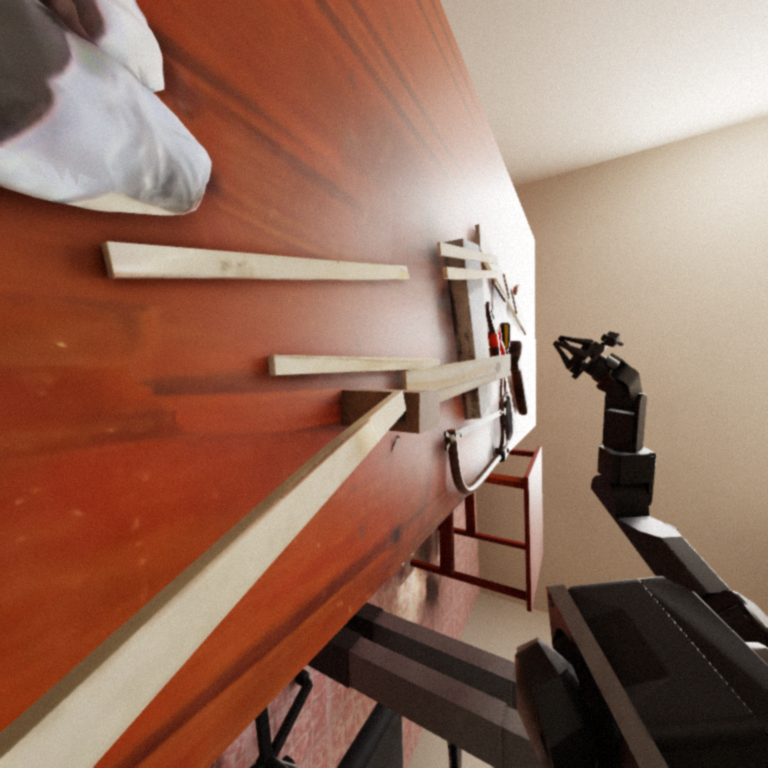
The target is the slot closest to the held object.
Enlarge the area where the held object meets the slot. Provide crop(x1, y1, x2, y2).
crop(320, 350, 420, 450)
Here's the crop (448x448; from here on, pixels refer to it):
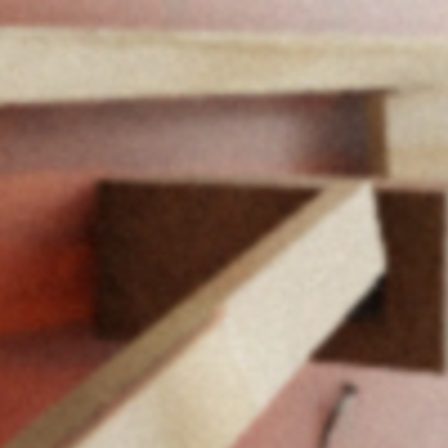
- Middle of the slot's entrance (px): (363, 274)
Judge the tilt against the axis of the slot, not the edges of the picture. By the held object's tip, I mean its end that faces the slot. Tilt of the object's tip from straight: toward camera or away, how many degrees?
Away, 6°
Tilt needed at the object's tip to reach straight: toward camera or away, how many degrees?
Toward, 6°
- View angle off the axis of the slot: 28°
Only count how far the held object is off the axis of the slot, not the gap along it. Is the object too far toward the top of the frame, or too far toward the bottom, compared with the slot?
Too far toward the top
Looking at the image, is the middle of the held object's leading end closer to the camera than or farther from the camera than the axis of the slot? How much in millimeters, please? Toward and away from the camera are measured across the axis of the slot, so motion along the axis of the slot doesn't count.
9 mm closer
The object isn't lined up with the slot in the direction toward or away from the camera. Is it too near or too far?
Too near
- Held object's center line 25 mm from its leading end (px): (309, 276)
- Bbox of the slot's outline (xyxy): [343, 222, 385, 325]
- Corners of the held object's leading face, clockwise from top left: (336, 178), (372, 176), (387, 269), (352, 270)
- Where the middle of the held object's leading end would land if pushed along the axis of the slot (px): (402, 219)
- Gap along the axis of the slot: 15 mm
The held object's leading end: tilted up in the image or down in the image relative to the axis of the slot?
Up
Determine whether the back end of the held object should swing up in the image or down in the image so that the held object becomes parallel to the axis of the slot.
Up
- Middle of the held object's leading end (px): (362, 224)
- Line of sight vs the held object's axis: 27°
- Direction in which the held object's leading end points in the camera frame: [0.37, -0.28, 0.89]
